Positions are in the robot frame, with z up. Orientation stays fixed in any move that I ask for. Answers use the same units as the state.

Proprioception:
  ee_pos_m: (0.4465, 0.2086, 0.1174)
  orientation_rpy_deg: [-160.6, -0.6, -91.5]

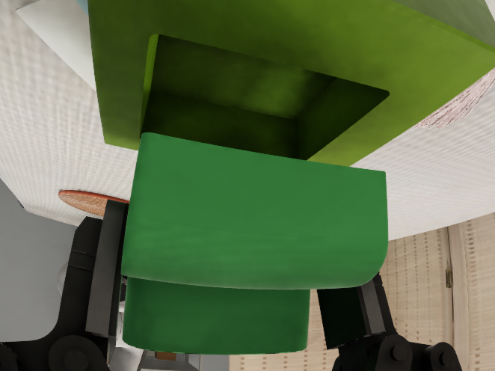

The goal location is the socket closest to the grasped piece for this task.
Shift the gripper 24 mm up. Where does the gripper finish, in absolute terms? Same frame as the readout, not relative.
(0.4465, 0.2086, 0.1414)
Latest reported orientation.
[-160.6, -0.6, -91.5]
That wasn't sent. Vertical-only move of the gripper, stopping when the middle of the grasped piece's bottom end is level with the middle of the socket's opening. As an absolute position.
(0.4465, 0.2086, 0.0985)
